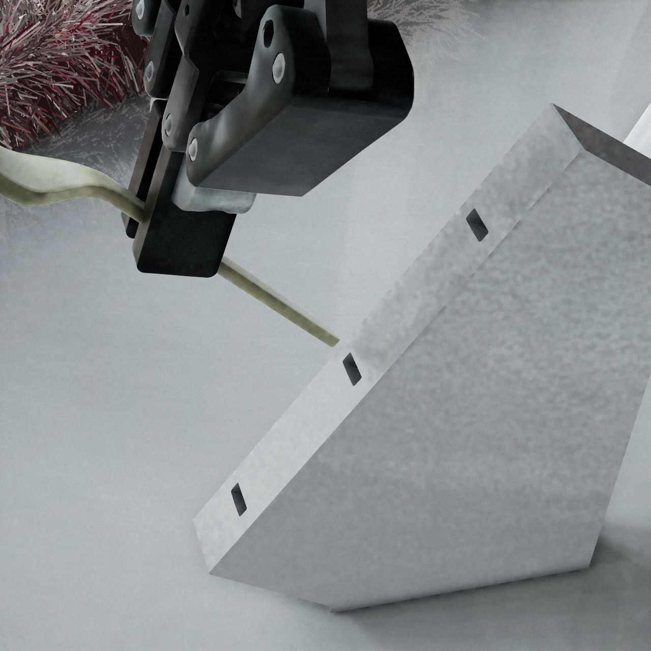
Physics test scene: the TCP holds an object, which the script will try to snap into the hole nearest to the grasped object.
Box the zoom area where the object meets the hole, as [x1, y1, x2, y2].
[250, 290, 420, 460]
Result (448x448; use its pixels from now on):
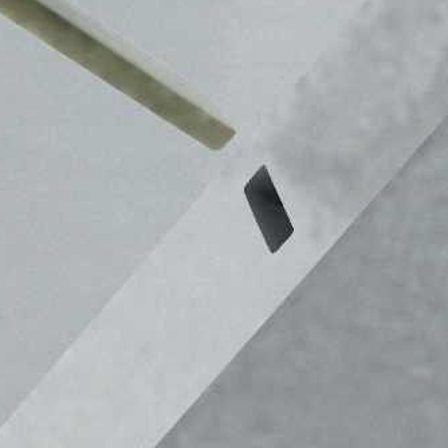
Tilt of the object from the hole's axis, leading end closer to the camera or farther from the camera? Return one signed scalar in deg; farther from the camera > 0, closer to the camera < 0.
+5
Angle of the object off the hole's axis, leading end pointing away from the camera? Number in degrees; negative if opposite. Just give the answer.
+5
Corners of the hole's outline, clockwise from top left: (264, 162), (294, 231), (271, 257), (241, 188)
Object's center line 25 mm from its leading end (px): (52, 18)
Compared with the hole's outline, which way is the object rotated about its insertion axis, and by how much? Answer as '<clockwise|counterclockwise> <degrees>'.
counterclockwise 11
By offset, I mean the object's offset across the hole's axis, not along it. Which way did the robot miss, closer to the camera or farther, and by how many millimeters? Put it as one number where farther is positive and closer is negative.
+2 mm
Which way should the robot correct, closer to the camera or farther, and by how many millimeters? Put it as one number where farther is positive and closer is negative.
-2 mm
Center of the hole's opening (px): (267, 209)
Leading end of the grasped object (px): (209, 122)
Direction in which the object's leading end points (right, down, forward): [0.64, 0.42, 0.64]
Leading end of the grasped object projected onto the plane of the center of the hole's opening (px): (279, 149)
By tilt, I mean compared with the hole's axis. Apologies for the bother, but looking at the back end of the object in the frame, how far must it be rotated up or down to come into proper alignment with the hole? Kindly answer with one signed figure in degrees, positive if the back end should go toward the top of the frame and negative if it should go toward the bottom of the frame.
-9°
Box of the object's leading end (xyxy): [181, 87, 239, 157]
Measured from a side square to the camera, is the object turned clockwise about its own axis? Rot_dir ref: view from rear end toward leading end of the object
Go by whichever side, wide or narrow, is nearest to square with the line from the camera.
Yes
